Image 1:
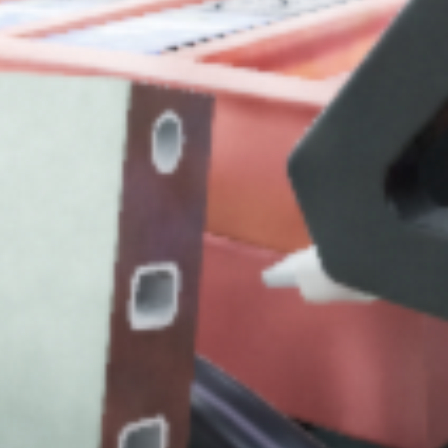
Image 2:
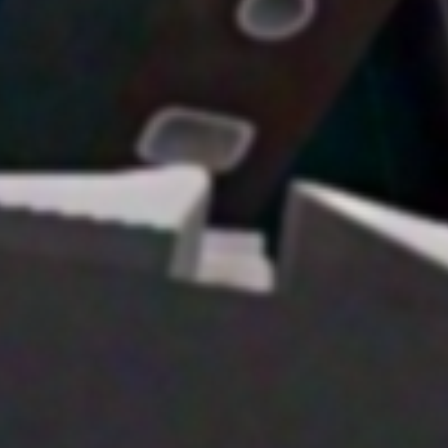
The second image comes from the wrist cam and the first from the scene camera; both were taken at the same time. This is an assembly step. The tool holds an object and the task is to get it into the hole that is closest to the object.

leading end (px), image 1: (279, 269)
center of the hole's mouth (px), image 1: (154, 296)
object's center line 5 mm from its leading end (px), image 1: (311, 268)
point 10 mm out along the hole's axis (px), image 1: (225, 306)
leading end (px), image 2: (227, 237)
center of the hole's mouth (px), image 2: (195, 141)
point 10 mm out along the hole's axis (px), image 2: (213, 214)
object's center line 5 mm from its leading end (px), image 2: (225, 268)
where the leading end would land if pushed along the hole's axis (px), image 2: (192, 99)
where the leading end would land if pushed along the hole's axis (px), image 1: (146, 252)
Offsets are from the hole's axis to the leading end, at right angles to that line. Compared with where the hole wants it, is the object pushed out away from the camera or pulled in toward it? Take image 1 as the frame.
Pulled in
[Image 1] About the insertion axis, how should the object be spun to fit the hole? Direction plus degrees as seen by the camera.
CW 22°
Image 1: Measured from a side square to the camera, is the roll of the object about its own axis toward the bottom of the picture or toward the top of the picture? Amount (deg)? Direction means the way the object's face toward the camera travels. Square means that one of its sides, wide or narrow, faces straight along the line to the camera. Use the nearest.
22° down
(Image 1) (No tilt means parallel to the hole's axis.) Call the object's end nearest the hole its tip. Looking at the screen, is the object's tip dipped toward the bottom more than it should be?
Yes
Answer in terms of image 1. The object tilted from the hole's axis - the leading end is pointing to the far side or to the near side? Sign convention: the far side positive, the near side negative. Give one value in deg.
20
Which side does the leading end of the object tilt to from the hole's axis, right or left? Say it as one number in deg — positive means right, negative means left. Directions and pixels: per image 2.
10
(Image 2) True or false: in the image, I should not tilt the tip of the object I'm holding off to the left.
False
